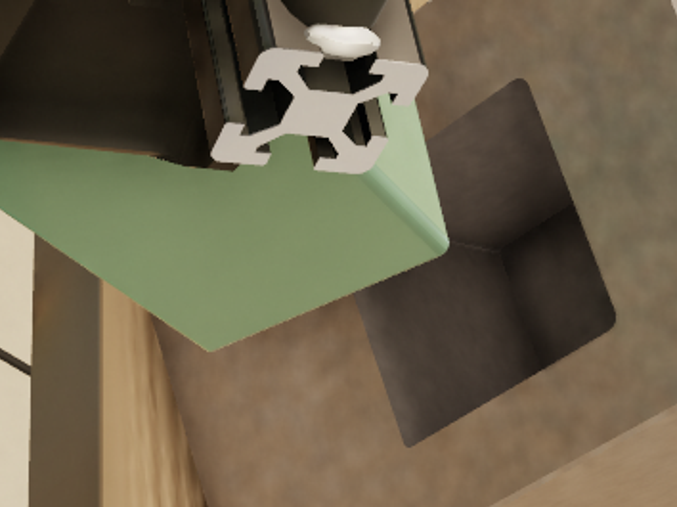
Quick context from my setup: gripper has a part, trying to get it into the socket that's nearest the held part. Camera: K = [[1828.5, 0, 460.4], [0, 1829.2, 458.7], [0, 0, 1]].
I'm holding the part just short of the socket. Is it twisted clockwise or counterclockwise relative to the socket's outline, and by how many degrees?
Clockwise, 2 degrees.
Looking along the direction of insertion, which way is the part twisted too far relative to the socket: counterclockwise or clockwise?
clockwise
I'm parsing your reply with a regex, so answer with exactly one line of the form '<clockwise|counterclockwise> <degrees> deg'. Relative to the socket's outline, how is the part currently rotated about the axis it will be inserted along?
clockwise 2 deg
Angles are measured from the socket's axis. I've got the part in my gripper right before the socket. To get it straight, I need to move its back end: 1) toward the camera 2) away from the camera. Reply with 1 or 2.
2
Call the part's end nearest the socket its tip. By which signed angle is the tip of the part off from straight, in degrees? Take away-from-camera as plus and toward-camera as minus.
+8°
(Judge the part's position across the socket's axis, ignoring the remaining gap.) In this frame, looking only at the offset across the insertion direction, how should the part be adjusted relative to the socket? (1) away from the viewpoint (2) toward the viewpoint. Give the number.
2
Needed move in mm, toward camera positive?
7.8 mm
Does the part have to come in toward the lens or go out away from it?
in
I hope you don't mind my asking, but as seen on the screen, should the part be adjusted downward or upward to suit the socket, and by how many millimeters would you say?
Downward, 4.3 mm
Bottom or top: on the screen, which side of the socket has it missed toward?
top
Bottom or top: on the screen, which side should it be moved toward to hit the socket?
bottom
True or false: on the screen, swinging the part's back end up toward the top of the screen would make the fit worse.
True
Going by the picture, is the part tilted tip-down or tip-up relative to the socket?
tip-down
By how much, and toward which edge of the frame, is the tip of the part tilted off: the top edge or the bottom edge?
18° toward the bottom edge
